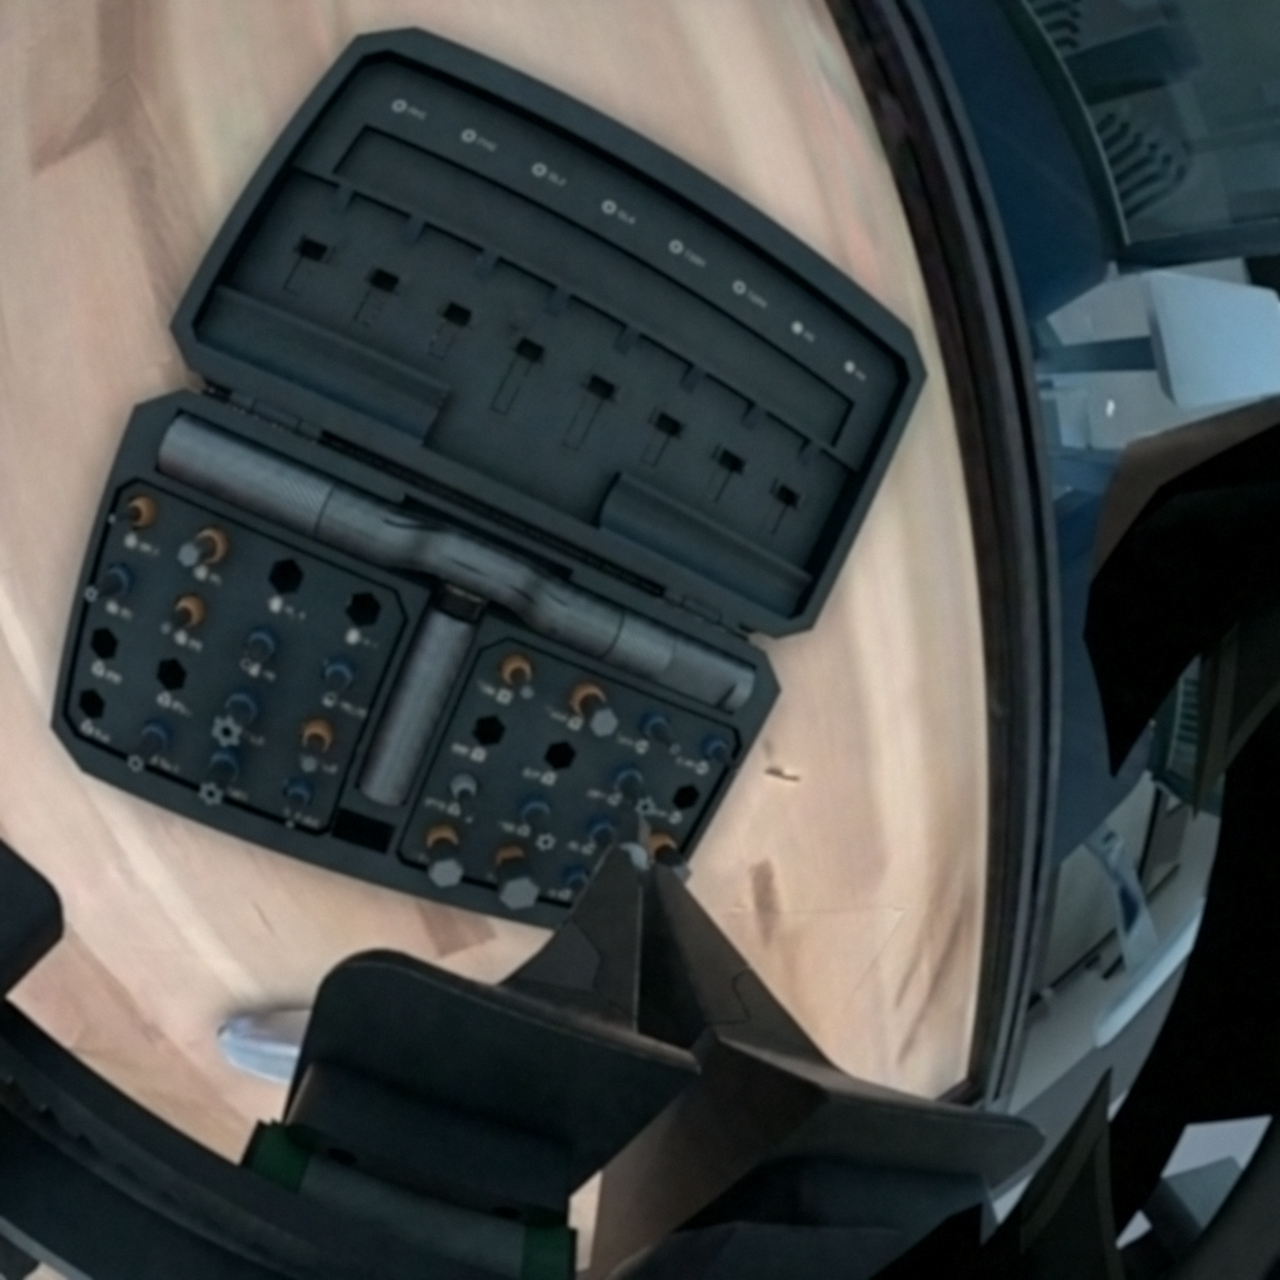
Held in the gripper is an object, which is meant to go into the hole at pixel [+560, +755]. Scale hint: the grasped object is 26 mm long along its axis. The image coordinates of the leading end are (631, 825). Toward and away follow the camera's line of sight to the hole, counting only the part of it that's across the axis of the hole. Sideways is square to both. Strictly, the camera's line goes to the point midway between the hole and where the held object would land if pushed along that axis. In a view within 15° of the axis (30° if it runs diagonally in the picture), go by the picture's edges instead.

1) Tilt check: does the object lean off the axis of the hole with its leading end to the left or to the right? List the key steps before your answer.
Leading end at (631, 825)
10 mm back along its center line: (630, 857)
If it were straight, that would be at (647, 851)
The difference has a component of 17.9 px to the left
At about 5.39 px/mm, that's 17.9 / 5.39 = 3.3 mm
Its tail end leans asin(3.3 / 10) = 19° that way, so its leading end points to the right
Answer: right
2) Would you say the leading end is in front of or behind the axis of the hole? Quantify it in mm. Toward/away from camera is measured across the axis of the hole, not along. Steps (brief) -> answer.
Leading end at (631, 825), hole at (560, 755)
Gap along the axis ≈ 29.1 mm
Pushed straight in, it lands at (593, 763)
Its miss has a component of 22.5 px away from the viewer
Scale that way ≈ 3.76 px/mm
Offset = 22.5 / 3.76 = 6.0 mm
Answer: 6.0 mm behind
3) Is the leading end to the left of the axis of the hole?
no
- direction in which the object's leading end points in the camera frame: [0.01, -0.36, 0.93]
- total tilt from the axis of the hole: 20 degrees
